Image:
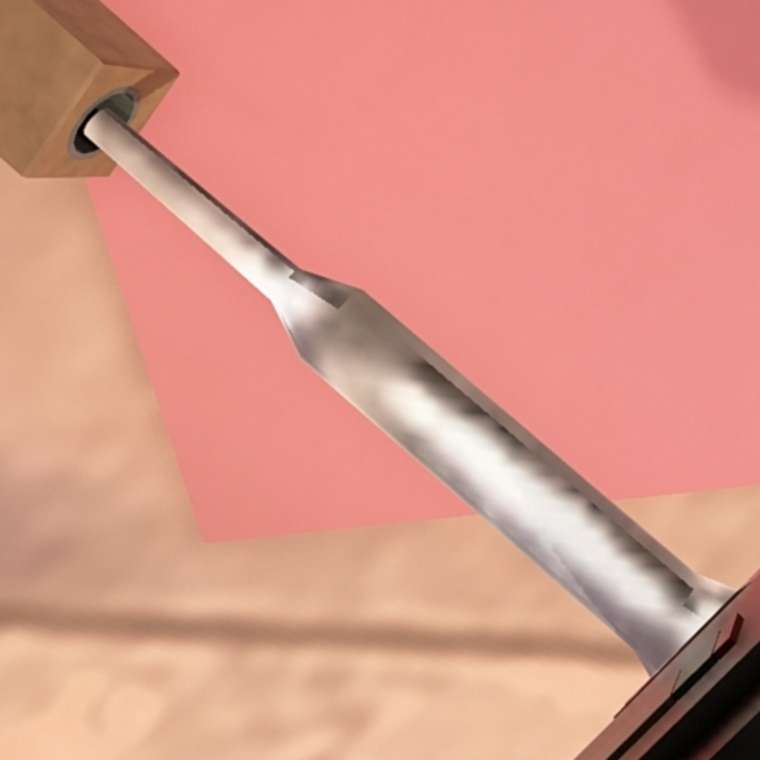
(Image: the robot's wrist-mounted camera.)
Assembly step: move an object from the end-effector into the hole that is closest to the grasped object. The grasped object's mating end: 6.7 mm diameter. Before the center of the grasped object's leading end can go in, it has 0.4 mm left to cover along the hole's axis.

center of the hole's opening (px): (104, 123)
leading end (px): (96, 121)
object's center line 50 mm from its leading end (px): (429, 408)
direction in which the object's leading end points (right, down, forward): [-0.75, -0.66, -0.11]
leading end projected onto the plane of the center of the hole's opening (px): (94, 119)
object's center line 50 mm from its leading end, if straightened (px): (422, 410)
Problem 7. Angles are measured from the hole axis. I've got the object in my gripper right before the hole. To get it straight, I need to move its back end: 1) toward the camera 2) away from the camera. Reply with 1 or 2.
1
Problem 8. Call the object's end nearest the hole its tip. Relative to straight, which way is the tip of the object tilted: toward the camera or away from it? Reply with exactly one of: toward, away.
toward
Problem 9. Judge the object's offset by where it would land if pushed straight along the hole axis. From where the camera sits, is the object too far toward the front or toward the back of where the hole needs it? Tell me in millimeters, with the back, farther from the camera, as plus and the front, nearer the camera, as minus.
-2.6 mm
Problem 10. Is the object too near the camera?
Yes
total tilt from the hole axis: 7 deg
